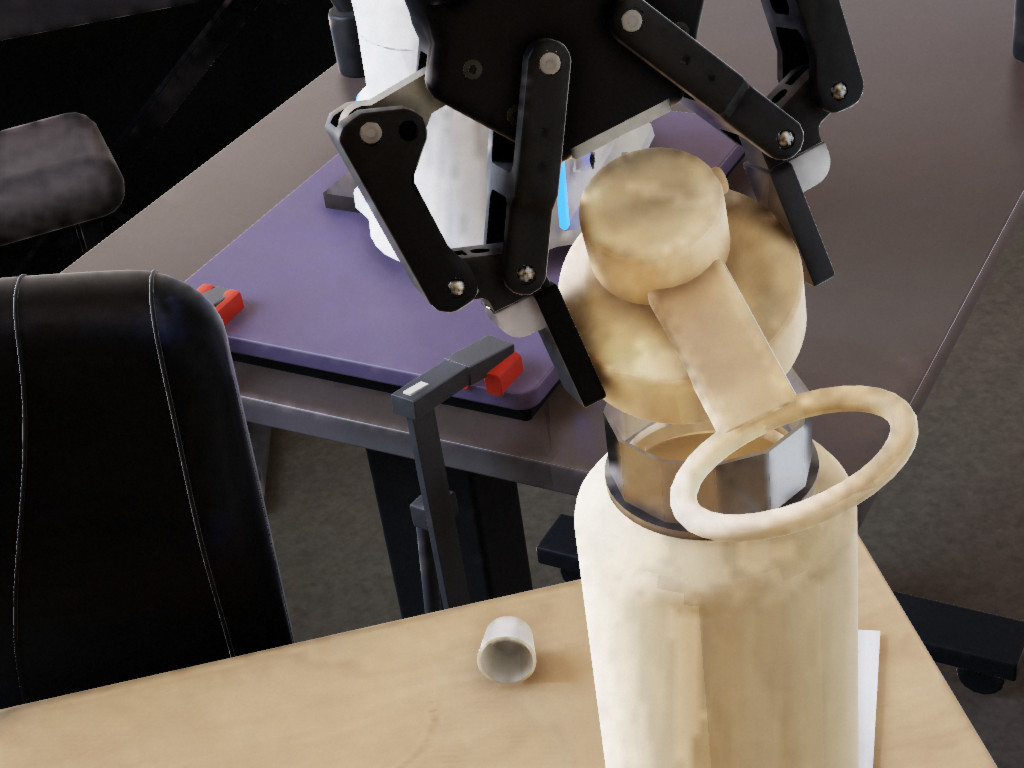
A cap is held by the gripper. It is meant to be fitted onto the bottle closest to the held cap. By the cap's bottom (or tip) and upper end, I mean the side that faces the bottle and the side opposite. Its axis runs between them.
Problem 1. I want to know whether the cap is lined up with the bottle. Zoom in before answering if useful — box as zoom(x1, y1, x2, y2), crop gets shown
zoom(490, 40, 1020, 570)
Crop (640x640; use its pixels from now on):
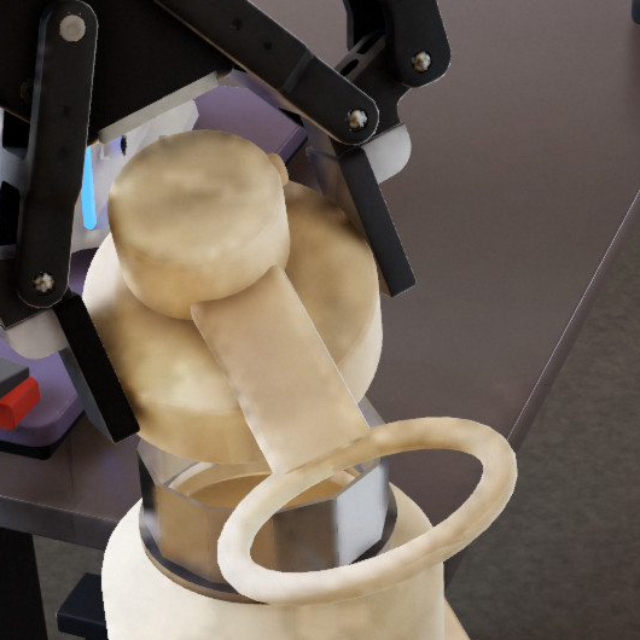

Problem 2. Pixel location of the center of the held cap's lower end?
(237, 343)

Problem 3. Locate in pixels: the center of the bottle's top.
(260, 438)

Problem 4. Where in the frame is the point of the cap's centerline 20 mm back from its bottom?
(228, 296)

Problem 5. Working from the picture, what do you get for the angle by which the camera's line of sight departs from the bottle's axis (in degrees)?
55°

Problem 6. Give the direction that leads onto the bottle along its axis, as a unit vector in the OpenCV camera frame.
[0.12, 0.82, 0.56]

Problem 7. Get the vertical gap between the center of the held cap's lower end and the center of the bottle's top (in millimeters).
30.3 mm

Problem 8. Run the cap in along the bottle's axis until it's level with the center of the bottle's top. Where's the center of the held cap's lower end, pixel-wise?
(245, 442)

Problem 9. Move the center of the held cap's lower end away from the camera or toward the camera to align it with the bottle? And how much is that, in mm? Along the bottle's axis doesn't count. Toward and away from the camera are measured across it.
away, 1.4 mm

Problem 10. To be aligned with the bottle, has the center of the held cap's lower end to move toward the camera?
no

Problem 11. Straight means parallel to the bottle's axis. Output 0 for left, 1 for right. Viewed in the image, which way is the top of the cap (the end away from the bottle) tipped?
0

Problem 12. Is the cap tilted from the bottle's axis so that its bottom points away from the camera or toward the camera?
away

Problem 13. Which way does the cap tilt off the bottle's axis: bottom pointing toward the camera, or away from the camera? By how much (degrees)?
away, 23°
